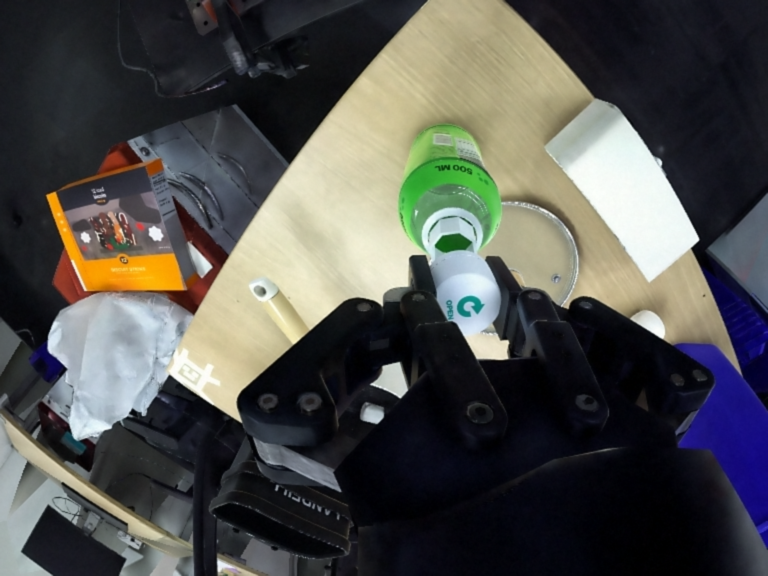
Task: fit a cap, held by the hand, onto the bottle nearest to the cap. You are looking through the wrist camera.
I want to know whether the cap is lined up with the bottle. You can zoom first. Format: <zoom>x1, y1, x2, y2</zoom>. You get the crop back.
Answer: <zoom>420, 200, 550, 330</zoom>
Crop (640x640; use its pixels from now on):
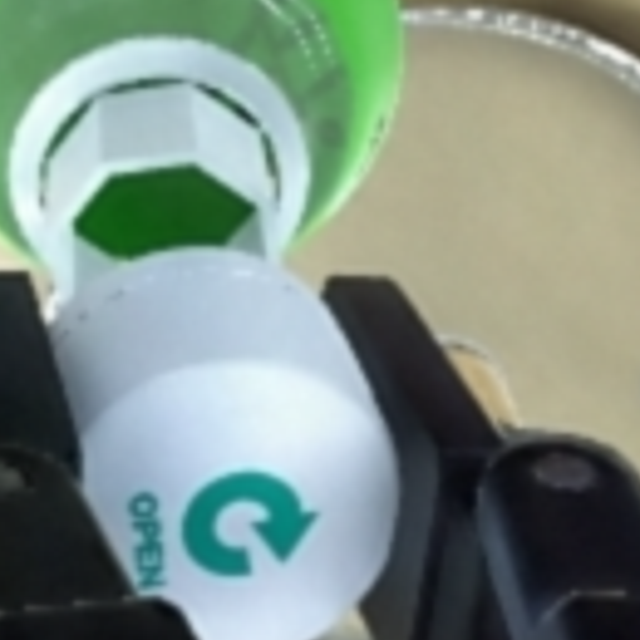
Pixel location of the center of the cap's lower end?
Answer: (185, 398)
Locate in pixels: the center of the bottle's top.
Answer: (166, 260)
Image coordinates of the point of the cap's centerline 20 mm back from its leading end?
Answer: (227, 522)
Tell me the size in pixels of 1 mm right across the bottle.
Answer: 10.0
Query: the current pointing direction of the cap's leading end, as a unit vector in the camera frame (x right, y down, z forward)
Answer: [0.00, -0.50, 0.86]
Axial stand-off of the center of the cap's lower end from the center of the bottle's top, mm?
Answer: 25.5 mm
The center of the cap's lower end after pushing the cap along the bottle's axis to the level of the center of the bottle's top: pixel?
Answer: (174, 263)
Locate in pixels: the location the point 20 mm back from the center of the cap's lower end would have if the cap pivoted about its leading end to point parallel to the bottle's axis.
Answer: (194, 532)
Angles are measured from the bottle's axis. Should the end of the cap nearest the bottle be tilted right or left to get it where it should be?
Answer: right
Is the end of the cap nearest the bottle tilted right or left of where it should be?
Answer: left
